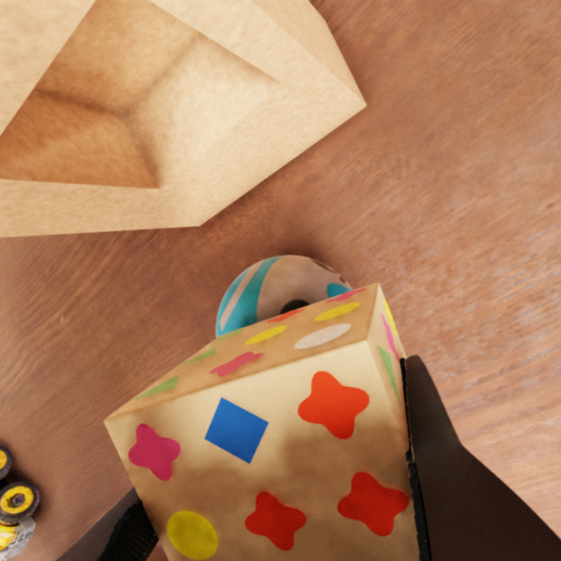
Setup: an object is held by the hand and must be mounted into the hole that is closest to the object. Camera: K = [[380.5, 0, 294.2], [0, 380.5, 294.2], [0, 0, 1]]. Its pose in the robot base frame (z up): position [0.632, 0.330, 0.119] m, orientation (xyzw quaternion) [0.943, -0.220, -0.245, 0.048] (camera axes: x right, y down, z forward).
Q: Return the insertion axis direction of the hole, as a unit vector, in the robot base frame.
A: [0.00, 1.00, 0.00]
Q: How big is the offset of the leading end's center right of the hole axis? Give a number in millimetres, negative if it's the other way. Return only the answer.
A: 4.1
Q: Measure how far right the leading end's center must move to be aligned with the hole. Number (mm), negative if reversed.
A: -4.1
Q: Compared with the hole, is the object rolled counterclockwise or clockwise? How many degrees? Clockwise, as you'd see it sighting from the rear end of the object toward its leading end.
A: 11 degrees clockwise
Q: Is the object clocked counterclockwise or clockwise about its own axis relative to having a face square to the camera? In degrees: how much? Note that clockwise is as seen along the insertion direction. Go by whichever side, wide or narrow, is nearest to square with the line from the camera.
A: 24 degrees counterclockwise
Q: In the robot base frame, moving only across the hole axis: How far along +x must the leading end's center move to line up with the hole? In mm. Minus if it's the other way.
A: -5.0
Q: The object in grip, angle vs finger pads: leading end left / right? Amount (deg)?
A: 0 degrees
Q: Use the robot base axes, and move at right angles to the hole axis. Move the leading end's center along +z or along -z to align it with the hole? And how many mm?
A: 0.2 mm +z
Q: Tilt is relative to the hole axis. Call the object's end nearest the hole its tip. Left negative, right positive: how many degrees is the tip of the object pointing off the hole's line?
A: 4°
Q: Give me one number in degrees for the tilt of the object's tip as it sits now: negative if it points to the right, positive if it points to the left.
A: -4°
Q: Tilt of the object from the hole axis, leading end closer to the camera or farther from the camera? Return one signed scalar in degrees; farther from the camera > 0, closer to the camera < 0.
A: -7
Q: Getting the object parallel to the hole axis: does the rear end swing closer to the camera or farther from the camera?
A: Closer
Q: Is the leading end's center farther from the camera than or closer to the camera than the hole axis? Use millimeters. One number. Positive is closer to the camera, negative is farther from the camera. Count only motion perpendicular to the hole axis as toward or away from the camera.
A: 2.8
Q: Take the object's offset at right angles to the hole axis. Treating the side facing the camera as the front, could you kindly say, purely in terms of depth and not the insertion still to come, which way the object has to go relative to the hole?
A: Toward the back
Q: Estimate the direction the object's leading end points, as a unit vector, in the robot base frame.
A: [0.13, 0.99, 0.06]
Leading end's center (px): [265, 334]
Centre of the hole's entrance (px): [145, 125]
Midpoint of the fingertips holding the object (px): [307, 403]
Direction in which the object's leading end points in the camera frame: [-0.36, -0.93, -0.10]
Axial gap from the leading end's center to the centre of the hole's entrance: 61.0 mm
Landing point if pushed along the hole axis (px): [158, 113]
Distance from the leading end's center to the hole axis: 5.0 mm
